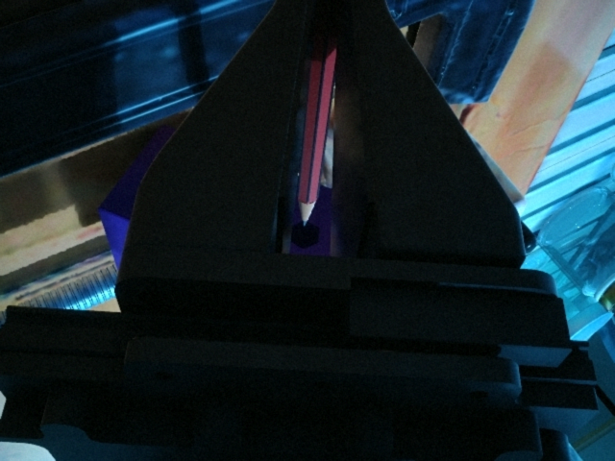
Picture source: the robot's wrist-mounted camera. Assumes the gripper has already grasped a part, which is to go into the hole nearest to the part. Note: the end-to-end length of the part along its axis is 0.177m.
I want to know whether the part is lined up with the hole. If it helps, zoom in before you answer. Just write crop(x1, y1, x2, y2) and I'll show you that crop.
crop(240, 160, 370, 290)
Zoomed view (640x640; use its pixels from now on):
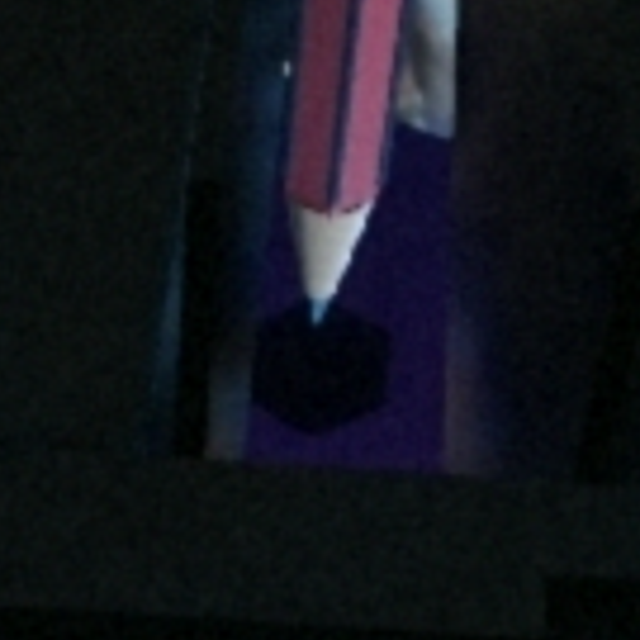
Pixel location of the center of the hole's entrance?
(317, 365)
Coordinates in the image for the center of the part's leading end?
(315, 320)
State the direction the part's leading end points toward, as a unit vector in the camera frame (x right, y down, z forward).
[-0.06, 0.45, 0.89]
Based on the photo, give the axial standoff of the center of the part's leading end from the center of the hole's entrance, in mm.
6.6
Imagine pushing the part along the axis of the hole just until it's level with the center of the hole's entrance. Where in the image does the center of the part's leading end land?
(310, 374)
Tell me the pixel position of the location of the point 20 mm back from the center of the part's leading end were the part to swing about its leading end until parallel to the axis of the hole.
(330, 140)
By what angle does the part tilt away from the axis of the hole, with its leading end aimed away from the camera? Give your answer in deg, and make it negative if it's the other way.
+6.7
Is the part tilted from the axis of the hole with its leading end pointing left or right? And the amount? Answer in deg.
0.7° left
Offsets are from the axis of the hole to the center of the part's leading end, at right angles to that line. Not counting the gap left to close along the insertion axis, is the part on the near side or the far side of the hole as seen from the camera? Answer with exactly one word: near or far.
near
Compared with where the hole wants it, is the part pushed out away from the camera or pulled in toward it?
Pulled in
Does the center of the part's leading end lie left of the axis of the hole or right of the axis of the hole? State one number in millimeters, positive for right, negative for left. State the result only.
-0.4
